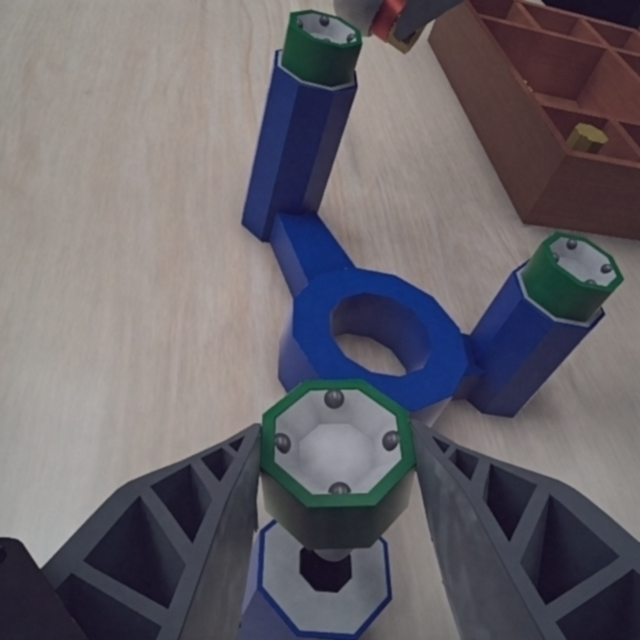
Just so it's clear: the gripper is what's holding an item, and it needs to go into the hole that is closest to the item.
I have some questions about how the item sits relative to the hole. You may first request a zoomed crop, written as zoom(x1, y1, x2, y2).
zoom(250, 450, 440, 640)
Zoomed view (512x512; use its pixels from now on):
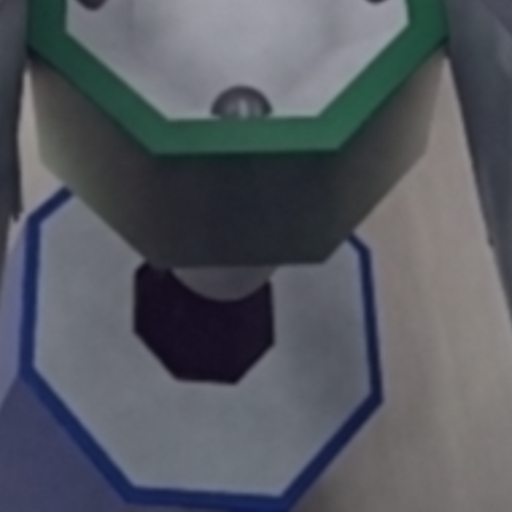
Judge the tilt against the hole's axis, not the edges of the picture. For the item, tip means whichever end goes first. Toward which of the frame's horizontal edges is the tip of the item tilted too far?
Toward the bottom edge
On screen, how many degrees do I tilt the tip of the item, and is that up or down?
3°, up
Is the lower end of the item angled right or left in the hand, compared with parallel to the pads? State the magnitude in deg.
0 degrees
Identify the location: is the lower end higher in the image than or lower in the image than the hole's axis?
Higher
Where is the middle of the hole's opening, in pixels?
(204, 307)
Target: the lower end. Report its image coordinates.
(223, 249)
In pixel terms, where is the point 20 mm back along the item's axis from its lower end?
(227, 139)
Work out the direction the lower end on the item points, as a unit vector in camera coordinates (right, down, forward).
[0.00, 0.72, 0.69]
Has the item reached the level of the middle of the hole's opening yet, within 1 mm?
No
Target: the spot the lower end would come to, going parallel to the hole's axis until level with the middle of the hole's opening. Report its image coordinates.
(189, 299)
